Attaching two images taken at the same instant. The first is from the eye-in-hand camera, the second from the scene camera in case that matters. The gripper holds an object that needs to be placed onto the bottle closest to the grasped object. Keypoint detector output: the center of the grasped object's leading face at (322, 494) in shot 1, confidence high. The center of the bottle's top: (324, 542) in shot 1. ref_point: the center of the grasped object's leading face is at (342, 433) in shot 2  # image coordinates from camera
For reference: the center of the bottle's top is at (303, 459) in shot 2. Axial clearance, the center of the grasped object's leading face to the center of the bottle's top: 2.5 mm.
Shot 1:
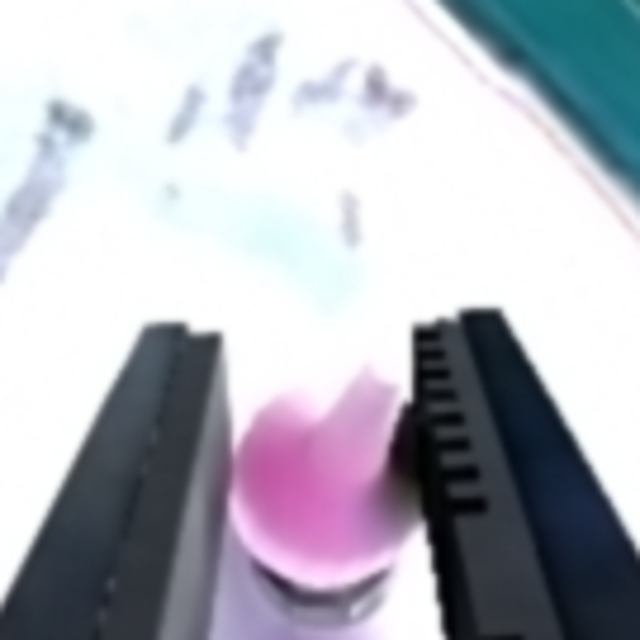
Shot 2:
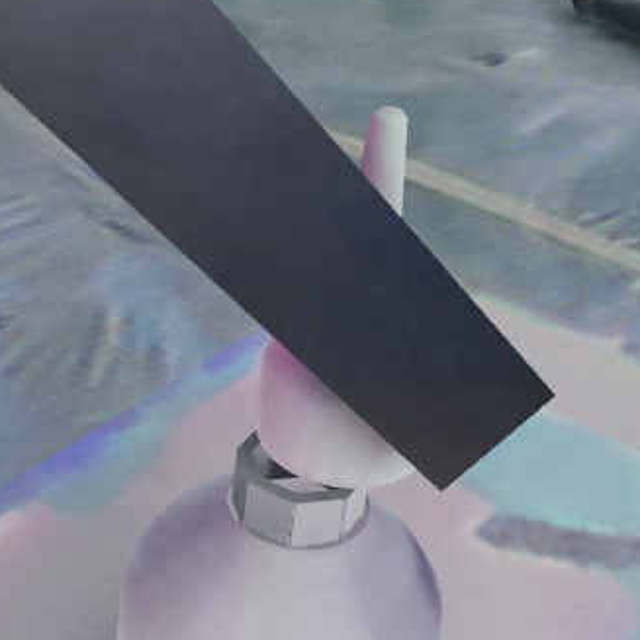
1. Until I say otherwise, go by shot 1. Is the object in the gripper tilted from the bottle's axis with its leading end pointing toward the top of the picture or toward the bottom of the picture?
Up

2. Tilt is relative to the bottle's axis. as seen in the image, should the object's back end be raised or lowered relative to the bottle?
it should be raised.

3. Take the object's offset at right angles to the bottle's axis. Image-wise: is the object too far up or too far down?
Too far up

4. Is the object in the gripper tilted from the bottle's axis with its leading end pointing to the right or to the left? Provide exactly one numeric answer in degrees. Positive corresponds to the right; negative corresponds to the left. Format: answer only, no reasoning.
-6
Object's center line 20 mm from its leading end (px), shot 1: (351, 431)
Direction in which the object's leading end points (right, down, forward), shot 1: [-0.14, 0.23, 0.96]
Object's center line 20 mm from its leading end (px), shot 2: (366, 264)
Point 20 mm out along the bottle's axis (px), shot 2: (328, 279)
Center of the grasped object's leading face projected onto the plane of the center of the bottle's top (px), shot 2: (338, 454)
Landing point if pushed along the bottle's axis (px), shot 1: (322, 502)

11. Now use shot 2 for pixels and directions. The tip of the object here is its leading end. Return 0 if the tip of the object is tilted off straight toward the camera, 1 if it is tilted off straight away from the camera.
1

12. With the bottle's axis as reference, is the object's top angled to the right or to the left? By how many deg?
Left, 1°
